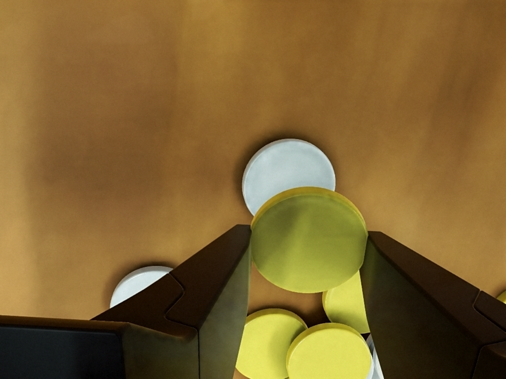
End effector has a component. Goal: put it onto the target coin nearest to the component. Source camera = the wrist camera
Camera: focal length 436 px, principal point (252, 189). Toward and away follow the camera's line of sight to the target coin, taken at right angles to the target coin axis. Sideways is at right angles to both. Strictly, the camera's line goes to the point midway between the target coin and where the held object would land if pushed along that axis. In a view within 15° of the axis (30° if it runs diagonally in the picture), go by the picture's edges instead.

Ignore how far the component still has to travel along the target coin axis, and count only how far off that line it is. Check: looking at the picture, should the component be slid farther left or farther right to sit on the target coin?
Farther right
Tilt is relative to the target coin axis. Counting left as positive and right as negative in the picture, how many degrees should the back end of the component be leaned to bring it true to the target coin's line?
-13°
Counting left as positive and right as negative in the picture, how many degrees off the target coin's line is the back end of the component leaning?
13°
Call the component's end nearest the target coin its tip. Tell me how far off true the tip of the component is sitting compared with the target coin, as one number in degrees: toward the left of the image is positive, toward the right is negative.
-13°
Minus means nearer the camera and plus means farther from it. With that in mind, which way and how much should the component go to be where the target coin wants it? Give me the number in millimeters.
-2.5 mm
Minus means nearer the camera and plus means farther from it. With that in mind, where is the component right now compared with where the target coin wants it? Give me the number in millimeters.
+2.5 mm
